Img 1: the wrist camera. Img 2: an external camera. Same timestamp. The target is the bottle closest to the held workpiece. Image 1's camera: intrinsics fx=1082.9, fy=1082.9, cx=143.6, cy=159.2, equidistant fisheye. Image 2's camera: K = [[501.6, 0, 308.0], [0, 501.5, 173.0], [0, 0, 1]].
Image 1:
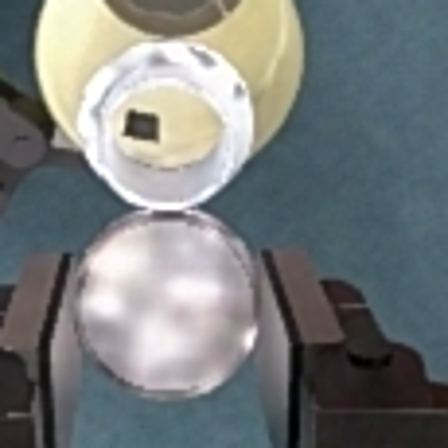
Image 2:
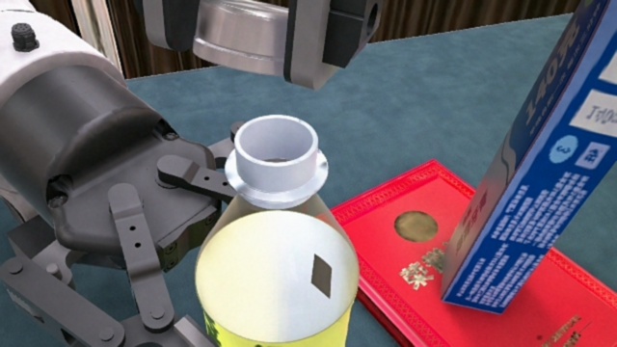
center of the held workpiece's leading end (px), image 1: (167, 297)
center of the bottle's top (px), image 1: (165, 146)
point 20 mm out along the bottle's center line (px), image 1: (165, 189)
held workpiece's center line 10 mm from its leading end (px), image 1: (167, 305)
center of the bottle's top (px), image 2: (276, 138)
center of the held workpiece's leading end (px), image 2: (253, 60)
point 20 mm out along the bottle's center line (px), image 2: (276, 79)
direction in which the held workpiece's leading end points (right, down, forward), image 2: [-0.19, 0.91, 0.37]
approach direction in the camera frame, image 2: [-0.04, 0.74, 0.67]
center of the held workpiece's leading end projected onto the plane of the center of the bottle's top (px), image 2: (256, 163)
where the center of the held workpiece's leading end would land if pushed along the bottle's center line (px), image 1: (167, 213)
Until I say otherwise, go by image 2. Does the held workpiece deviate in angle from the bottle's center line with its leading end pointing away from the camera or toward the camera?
toward
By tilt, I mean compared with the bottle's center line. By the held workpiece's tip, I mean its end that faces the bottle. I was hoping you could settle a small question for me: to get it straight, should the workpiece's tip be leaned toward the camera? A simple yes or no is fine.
No
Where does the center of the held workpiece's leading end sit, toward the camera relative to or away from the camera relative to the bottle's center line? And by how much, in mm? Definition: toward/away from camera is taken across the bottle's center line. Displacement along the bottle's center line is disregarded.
toward, 11.3 mm
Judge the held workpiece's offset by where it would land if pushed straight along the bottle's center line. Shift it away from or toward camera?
Away
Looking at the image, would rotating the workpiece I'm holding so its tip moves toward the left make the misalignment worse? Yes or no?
Yes
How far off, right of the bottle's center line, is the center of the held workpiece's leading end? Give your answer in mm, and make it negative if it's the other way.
-5.8
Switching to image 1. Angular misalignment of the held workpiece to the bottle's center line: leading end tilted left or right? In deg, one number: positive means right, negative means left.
0
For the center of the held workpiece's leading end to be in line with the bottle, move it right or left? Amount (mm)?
left, 0.3 mm
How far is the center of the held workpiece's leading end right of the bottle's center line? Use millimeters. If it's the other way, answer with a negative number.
0.3
